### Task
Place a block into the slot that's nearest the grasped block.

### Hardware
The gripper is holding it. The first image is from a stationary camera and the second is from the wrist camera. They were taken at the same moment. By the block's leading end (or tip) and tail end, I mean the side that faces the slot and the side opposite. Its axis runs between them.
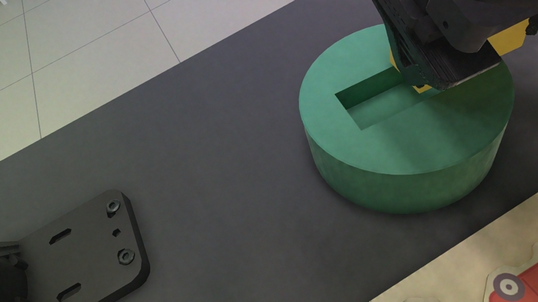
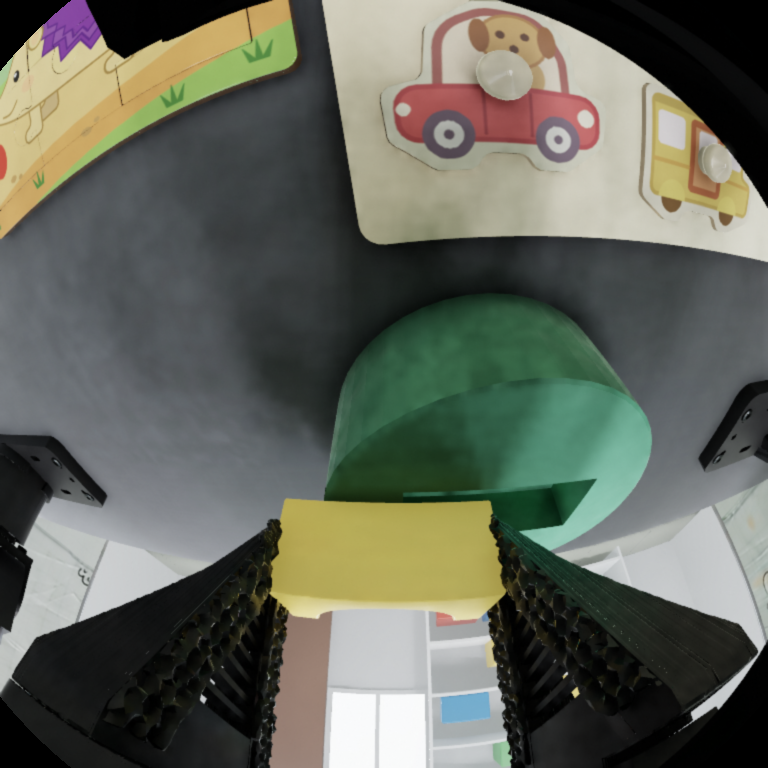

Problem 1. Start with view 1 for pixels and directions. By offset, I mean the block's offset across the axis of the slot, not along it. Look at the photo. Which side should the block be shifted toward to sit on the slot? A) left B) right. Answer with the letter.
A
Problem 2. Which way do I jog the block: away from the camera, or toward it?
toward
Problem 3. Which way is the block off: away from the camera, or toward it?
away
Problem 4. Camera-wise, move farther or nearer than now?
Nearer
